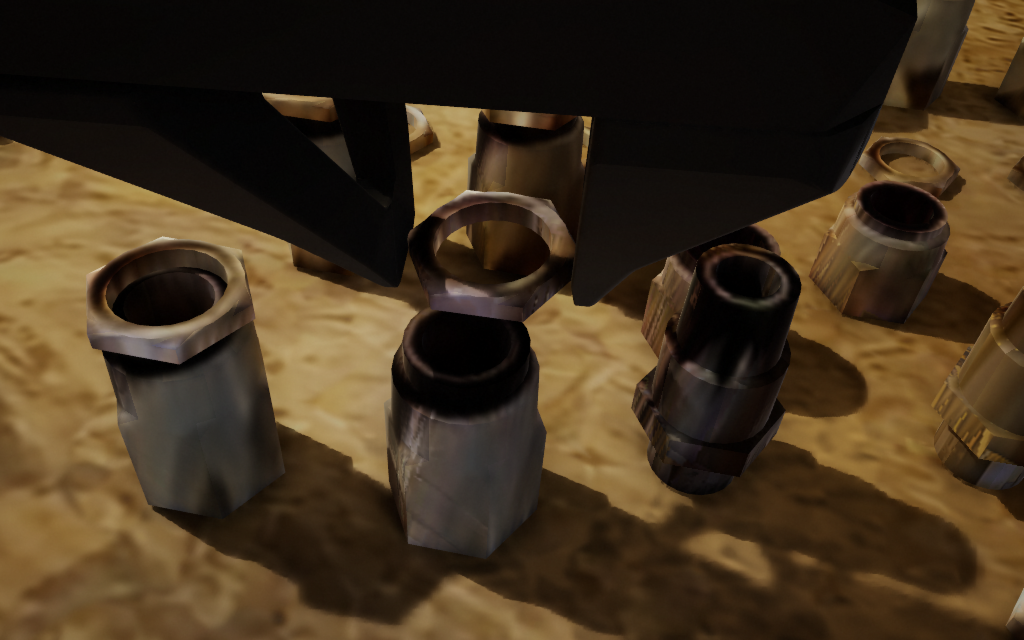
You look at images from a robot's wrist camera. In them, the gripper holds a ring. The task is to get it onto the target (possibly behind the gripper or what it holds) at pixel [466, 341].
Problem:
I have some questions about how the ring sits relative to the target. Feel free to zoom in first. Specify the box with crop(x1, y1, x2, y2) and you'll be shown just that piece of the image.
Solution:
crop(290, 160, 580, 450)
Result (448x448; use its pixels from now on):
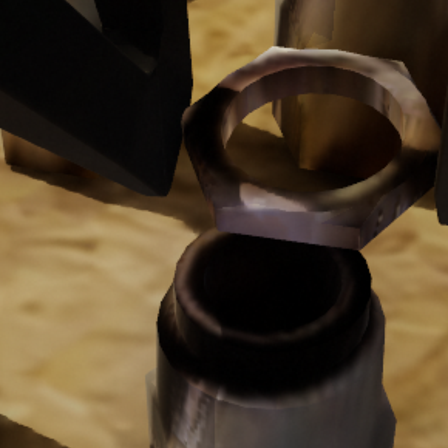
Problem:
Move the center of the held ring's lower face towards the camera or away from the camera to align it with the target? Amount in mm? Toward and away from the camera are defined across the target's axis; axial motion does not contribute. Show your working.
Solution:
Bottom at [314, 153], target at [273, 279]
Gap along the axis ≈ 10.8 mm
Pushed straight on, it lands at [310, 228]
Its miss has a component of 52.4 px away from the camera
Scale that way ≈ 6.33 px/mm
Offset = 52.4 / 6.33 = 8.3 mm
So: Towards, 8.3 mm
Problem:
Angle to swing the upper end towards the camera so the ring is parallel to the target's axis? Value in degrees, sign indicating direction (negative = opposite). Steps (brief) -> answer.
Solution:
Bottom at [314, 153]
10 mm back along its center line: [311, 82]
If it were straight, that would be at [318, 77]
The difference has a component of 4.8 px towards the camera
At about 5.94 px/mm, that's 4.8 / 5.94 = 0.8 mm
Its upper end leans asin(0.8 / 10) = 5° that way, so its bottom points away from the camera
So: -5
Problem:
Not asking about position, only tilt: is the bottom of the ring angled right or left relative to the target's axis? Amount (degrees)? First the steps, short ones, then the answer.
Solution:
Bottom at [314, 153]
10 mm back along its center line: [311, 82]
If it were straight, that would be at [318, 77]
The difference has a component of 6.6 px left
At about 9.94 px/mm, that's 6.6 / 9.94 = 0.7 mm
Its upper end leans asin(0.7 / 10) = 4° that way, so its bottom points right
So: Right, 4°
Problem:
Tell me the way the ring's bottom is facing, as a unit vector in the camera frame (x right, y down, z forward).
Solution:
[0.01, 0.67, 0.74]
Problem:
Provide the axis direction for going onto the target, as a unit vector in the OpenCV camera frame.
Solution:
[-0.06, 0.73, 0.69]
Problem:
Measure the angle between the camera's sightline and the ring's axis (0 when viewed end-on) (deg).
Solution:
46°
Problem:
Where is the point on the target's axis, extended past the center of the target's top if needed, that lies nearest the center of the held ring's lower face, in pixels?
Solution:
[275, 204]
